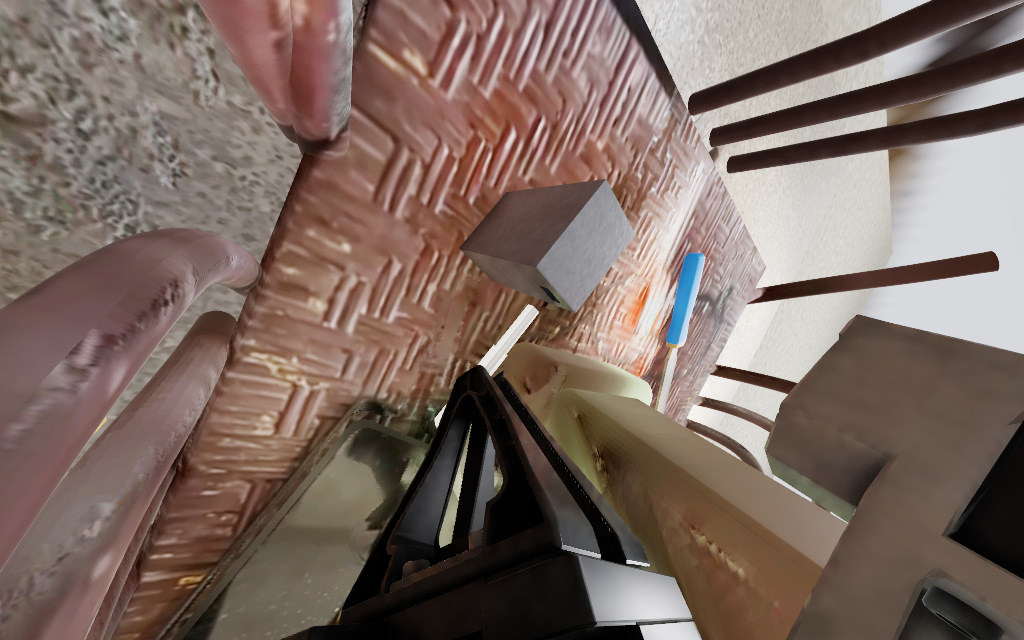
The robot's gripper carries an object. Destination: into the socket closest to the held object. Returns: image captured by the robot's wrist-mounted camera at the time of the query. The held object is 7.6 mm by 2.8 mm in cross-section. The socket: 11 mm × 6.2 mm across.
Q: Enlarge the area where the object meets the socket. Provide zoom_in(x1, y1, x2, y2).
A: zoom_in(500, 250, 600, 350)
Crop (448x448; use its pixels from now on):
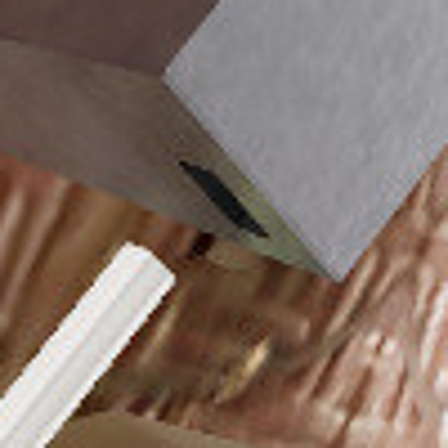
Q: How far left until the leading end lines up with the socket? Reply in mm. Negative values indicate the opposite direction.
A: -2.0
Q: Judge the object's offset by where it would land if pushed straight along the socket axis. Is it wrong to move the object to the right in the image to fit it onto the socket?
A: No
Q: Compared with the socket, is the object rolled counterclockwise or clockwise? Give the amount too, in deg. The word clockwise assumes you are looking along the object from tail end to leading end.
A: Unclear from this view: somewhere between 16° clockwise and 12° counterclockwise. A closer look or another angle would help.
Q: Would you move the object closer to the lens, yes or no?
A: Yes
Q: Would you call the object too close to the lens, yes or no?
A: No
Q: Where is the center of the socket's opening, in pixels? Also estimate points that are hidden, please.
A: (225, 200)
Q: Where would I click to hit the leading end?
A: (153, 259)
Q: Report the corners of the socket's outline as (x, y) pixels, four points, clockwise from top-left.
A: (175, 159), (213, 171), (274, 242), (235, 227)
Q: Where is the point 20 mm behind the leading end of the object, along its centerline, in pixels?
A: (28, 416)
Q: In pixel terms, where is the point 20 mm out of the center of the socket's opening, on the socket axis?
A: (98, 363)
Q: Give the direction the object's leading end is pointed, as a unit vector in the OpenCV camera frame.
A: [0.62, -0.78, 0.10]
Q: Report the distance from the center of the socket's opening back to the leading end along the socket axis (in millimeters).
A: 7.8 mm
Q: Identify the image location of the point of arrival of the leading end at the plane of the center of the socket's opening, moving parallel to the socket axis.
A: (200, 199)
